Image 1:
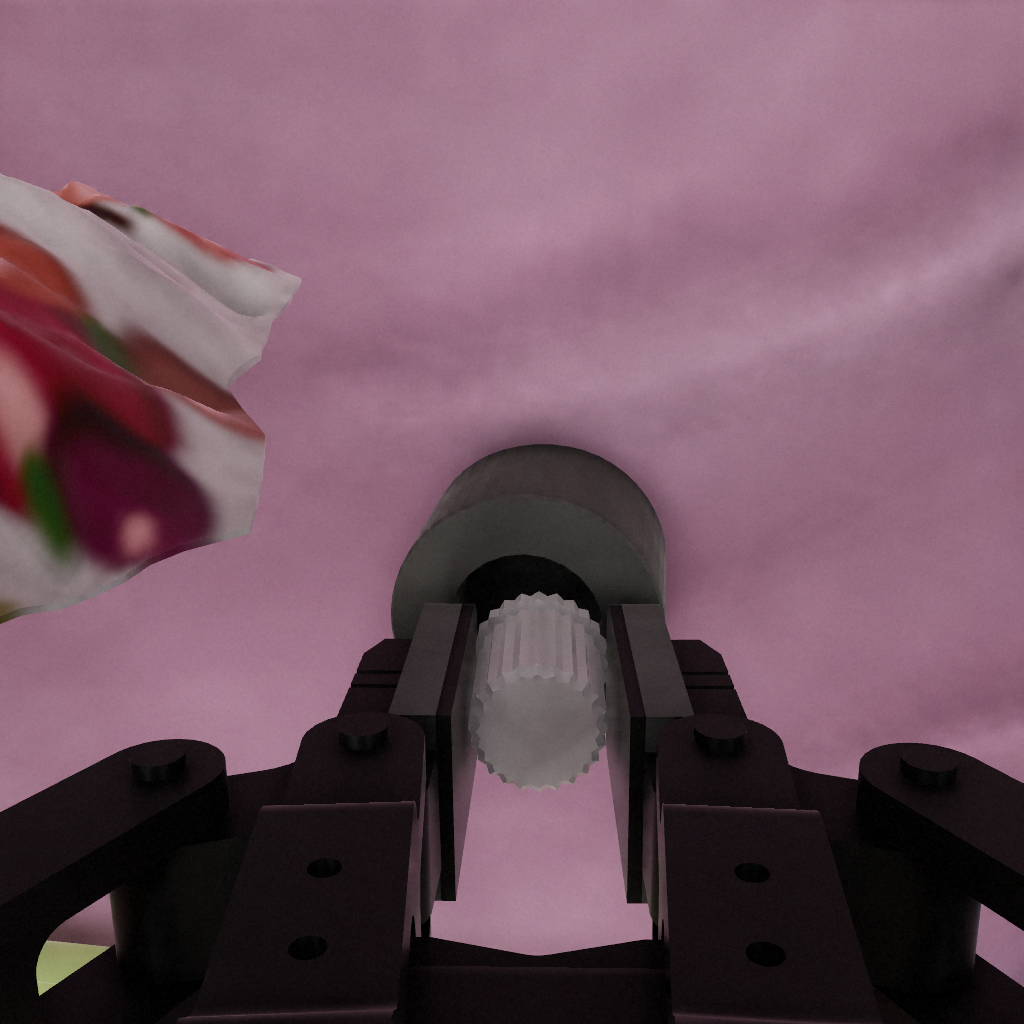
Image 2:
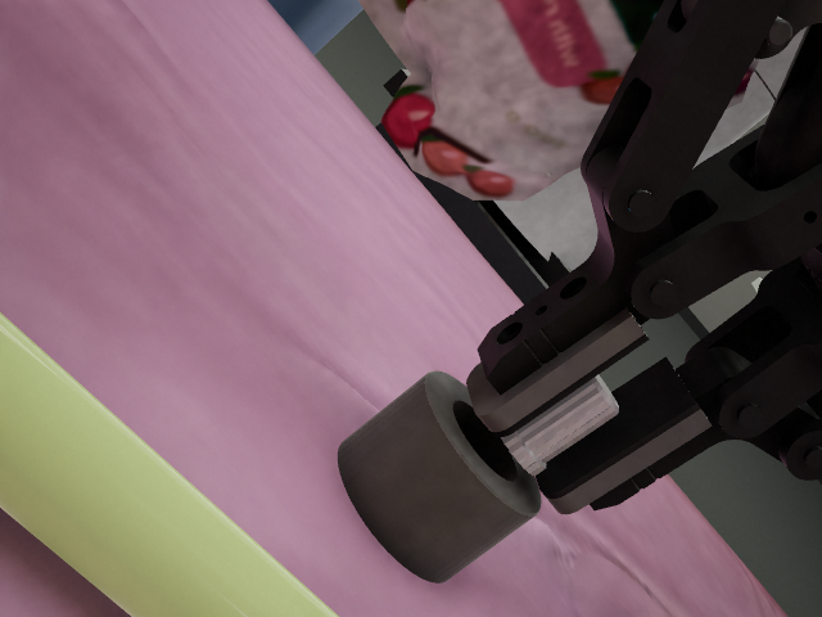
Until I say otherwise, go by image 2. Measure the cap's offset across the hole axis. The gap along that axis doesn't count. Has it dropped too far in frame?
Yes
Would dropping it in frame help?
No
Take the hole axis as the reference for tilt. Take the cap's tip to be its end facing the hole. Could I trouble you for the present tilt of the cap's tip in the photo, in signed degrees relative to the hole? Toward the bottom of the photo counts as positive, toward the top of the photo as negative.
-3°
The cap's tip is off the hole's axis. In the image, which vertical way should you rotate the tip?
Down
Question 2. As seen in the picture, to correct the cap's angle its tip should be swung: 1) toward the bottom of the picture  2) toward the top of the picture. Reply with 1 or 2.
1
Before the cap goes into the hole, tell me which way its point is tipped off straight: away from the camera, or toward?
Toward
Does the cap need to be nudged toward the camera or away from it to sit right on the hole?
Away from it
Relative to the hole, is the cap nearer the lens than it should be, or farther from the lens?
Nearer
